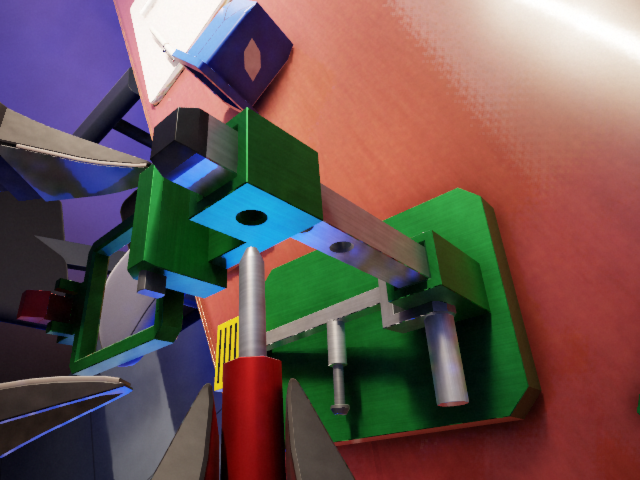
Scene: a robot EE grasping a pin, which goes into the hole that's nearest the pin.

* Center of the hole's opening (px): [251, 217]
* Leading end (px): [251, 248]
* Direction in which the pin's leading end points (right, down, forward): [-0.08, -0.84, 0.53]
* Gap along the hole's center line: 13.3 mm
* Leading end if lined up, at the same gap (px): [251, 261]
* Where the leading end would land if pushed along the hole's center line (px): [251, 202]
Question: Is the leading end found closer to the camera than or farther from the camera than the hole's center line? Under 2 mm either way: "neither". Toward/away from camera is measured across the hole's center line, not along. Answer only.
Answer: Closer
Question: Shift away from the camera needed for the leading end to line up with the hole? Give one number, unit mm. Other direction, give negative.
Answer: +7.5
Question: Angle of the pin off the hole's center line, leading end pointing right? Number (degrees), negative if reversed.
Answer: 0
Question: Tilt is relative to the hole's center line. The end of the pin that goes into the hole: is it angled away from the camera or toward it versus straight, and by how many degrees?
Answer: Away from the camera, 5°
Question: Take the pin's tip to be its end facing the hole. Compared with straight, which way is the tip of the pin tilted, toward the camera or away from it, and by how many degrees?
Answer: Away from the camera, 5°
